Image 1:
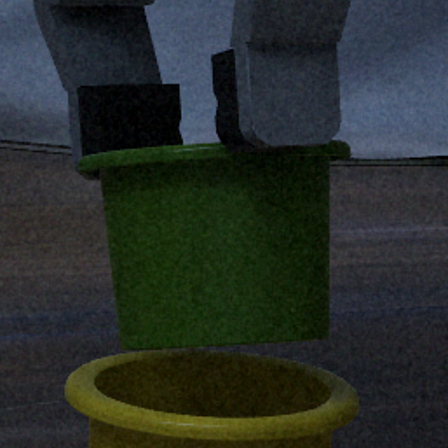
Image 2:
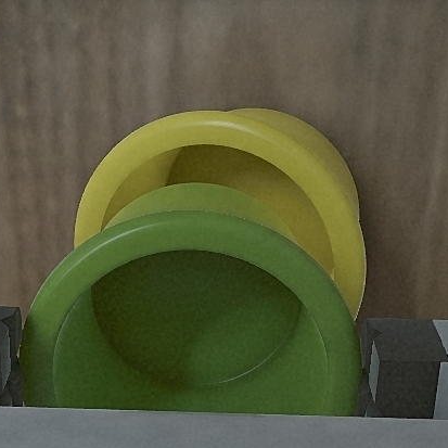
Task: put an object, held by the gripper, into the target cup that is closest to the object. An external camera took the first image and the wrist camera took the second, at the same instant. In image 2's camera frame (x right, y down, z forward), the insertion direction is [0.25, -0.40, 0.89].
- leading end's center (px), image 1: (224, 344)
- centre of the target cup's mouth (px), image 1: (212, 384)
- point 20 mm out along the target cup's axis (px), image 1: (218, 279)
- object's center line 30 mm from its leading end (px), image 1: (215, 183)
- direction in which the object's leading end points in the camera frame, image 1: [0.06, 1.00, -0.03]
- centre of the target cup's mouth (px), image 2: (213, 265)
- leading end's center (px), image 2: (197, 288)
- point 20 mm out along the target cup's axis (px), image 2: (180, 305)
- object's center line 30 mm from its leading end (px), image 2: (191, 362)
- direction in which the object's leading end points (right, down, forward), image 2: [-0.01, -0.42, 0.91]
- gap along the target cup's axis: 7.7 mm
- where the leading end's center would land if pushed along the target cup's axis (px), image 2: (209, 274)
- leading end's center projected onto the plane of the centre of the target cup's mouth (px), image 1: (222, 384)

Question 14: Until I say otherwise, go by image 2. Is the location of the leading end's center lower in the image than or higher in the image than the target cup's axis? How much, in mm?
lower, 1.8 mm

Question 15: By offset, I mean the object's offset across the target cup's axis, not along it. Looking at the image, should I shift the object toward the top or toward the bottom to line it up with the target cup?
Shift it toward the top of the image.

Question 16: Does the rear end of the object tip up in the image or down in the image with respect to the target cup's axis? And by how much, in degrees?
down, 0.9°

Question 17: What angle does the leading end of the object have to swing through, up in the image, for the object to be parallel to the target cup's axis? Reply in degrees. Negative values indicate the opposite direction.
-0.9

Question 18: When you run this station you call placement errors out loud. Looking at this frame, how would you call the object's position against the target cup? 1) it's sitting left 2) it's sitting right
1

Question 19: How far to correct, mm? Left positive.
-0.7 mm

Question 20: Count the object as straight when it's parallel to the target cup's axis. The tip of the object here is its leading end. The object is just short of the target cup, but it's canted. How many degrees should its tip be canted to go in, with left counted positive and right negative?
-14.7°

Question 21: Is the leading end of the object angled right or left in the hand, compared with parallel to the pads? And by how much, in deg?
right, 0.9°

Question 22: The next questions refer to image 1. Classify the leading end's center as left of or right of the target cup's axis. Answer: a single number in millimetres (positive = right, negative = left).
1.9

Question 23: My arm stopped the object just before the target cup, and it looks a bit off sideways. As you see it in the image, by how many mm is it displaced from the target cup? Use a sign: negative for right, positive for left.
-1.9 mm
